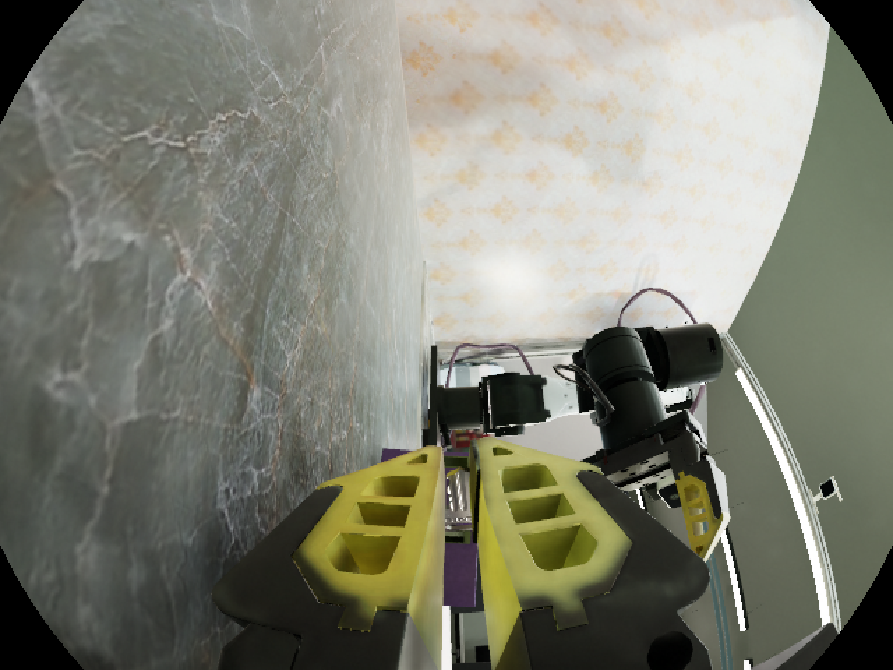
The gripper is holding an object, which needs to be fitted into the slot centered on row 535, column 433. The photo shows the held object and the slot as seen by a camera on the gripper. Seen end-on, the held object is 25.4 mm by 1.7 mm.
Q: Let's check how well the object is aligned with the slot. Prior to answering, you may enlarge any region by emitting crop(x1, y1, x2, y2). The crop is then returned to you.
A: crop(370, 420, 570, 620)
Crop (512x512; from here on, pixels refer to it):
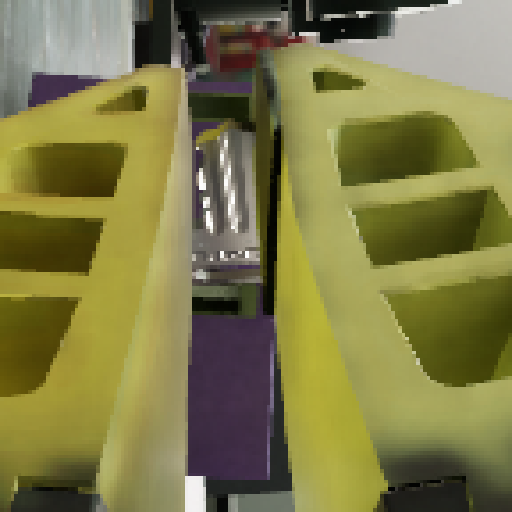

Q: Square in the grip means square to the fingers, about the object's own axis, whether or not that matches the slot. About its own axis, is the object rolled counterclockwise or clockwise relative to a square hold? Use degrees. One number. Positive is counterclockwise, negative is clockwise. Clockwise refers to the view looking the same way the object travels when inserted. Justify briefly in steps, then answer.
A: Across its leading end, its midline runs from [180, 282] to [305, 273]
Square in the fingers, that would run from [180, 281] to [305, 273]
So it's rolled about 1° counterclockwise
Answer: 1

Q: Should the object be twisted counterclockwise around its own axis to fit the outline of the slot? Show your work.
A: Across its leading end, its midline runs from [180, 282] to [305, 273]
Matched to the slot, that would run from [180, 276] to [305, 279]
So it's rolled about 6° counterclockwise
Answer: no

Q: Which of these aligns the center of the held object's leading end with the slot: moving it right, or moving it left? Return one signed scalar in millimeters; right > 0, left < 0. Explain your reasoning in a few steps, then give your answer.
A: Leading end at [242, 278], slot at [162, 296]
Gap along the axis ≈ 25.9 mm
Pushed straight in, it lands at [243, 298]
Its miss has a component of 81.1 px right
Scale that way ≈ 5.36 px/mm
Offset = 81.1 / 5.36 = 15.1 mm
Answer: -15.1

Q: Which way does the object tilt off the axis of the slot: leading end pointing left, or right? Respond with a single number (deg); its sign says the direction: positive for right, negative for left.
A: 1

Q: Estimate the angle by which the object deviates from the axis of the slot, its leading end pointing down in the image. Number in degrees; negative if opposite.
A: 11

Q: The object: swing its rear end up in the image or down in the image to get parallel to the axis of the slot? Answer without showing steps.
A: down
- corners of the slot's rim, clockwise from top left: [88, 277], [241, 286], [239, 313], [85, 303]
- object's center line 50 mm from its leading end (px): [227, 130]
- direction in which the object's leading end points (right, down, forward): [0.08, 0.79, 0.61]
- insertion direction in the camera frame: [0.06, 0.66, 0.75]
